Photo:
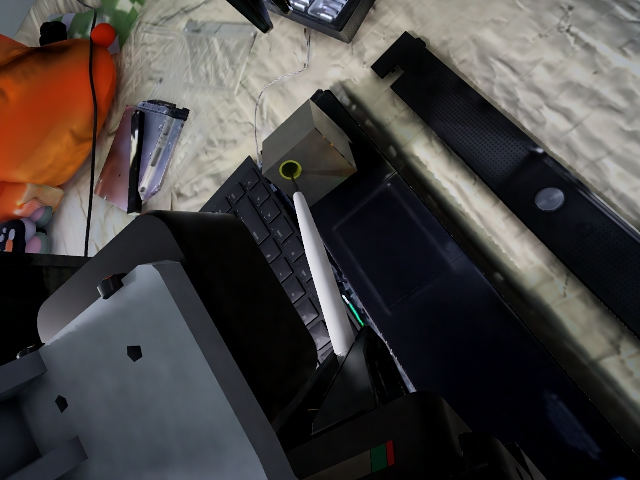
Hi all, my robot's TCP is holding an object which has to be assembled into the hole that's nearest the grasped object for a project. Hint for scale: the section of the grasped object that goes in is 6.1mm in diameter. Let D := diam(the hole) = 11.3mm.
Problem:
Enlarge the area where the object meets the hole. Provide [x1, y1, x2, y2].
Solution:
[230, 130, 330, 230]
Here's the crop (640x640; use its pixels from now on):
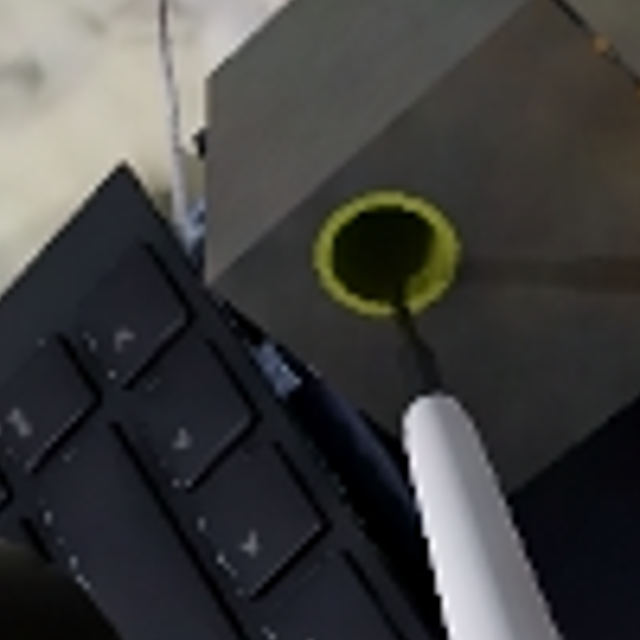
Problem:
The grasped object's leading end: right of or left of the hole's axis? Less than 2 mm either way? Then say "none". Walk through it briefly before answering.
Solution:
Leading end at (391, 279), hole at (387, 256)
Gap along the axis ≈ 1.6 mm
Pushed straight in, it lands at (390, 270)
Its miss has a component of 1.8 px right
Scale that way ≈ 10.2 px/mm
Offset = 1.8 / 10.2 = 0.2 mm
Final answer: none
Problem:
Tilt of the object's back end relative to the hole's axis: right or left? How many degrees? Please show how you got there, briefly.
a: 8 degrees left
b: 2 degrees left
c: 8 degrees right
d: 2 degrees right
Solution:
Leading end at (391, 279)
30 mm back along its center line: (459, 497)
If it were straight, that would be at (407, 466)
The difference has a component of 48.8 px right
At about 11.21 px/mm, that's 48.8 / 11.21 = 4.4 mm
Its back end leans asin(4.4 / 30) = 8° that way, so its leading end points left
Final answer: c
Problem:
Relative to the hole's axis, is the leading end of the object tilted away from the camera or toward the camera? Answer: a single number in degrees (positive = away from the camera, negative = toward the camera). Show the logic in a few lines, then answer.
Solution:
If it were straight, the object would be seen about 33° from end-on
It's seen about 42° from end-on
Its back end leans 42 - 33 = 9° away from the camera, so its leading end points toward the camera
Final answer: -9
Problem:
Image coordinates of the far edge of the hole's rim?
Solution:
(391, 304)
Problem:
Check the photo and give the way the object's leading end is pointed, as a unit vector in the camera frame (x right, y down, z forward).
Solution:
[-0.25, -0.76, 0.59]
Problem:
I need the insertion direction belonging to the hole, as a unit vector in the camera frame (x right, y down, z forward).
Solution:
[-0.11, -0.69, 0.72]
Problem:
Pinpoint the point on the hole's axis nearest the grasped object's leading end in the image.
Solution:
(388, 264)
